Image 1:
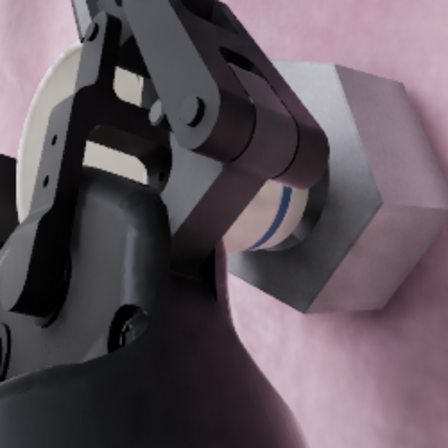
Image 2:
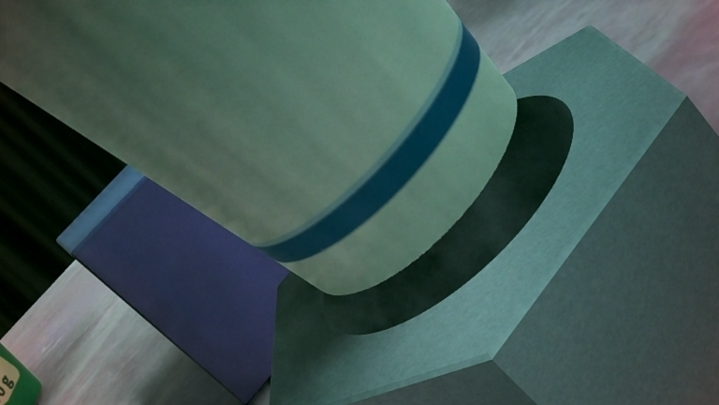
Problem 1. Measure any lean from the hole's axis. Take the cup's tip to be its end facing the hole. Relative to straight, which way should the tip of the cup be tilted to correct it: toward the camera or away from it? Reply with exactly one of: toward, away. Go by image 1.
toward
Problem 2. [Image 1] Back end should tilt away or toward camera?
away
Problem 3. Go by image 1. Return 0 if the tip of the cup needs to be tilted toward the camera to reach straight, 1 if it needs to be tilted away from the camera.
0
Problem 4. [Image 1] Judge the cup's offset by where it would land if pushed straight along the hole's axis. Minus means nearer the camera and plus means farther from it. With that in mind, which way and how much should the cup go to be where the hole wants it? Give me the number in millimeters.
-0.7 mm
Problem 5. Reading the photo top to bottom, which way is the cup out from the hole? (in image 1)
Toward the bottom
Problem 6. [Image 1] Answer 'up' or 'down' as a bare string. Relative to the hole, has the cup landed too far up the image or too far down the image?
down
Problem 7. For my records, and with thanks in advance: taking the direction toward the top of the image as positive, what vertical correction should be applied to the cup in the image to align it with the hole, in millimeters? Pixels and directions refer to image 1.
+3.4 mm
